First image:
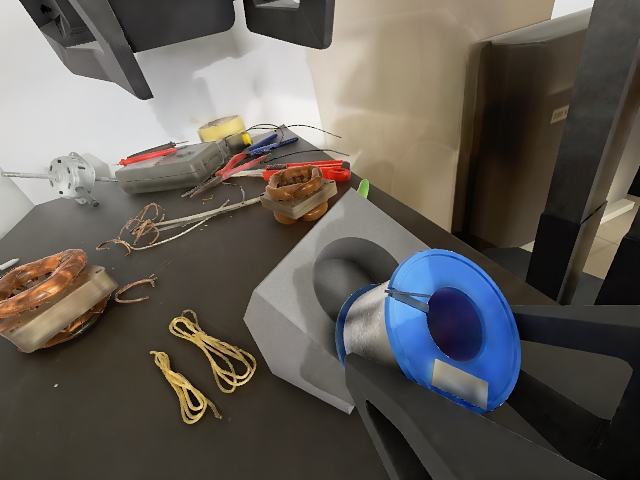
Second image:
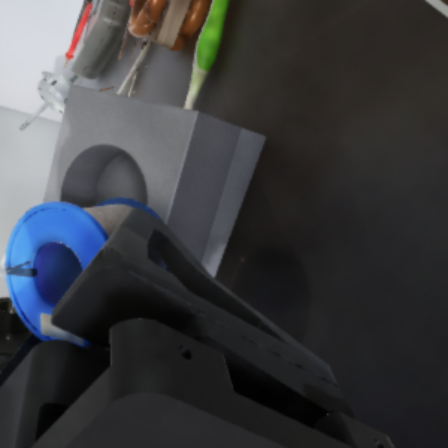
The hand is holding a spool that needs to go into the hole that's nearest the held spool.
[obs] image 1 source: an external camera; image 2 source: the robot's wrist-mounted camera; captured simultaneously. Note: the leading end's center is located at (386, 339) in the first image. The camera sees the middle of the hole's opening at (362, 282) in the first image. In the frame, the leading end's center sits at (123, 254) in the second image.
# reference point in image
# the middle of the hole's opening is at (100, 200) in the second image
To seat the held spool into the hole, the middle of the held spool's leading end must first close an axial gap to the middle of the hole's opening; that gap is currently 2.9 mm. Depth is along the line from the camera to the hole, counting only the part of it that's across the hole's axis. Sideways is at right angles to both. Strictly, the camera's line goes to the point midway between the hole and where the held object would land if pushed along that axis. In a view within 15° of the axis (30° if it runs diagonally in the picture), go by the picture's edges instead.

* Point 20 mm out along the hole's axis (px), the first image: (383, 264)
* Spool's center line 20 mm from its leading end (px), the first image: (415, 332)
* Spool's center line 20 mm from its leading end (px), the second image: (94, 263)
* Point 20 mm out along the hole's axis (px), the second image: (68, 199)
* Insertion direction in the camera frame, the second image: [0.60, 0.02, 0.80]
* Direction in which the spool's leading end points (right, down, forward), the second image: [0.55, -0.05, 0.83]
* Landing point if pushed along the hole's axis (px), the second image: (127, 254)
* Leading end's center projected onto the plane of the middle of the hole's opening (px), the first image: (383, 340)

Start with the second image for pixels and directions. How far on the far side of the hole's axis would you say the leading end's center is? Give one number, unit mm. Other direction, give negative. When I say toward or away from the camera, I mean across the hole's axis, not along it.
-13.1

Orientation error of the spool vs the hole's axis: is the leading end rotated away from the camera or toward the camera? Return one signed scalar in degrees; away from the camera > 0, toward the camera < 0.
3

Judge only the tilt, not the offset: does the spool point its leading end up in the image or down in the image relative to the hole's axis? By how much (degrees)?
Up, 5°

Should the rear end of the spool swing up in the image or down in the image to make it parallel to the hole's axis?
Up

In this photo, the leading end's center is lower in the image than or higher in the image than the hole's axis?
Lower

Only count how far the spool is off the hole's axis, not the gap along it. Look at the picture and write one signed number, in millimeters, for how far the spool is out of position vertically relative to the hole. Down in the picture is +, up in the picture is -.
+23.5 mm

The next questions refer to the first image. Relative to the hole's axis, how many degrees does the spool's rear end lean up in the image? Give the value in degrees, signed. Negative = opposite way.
-6

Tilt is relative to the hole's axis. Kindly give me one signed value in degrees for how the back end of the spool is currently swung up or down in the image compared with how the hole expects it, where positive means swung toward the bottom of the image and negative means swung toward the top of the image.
+6°
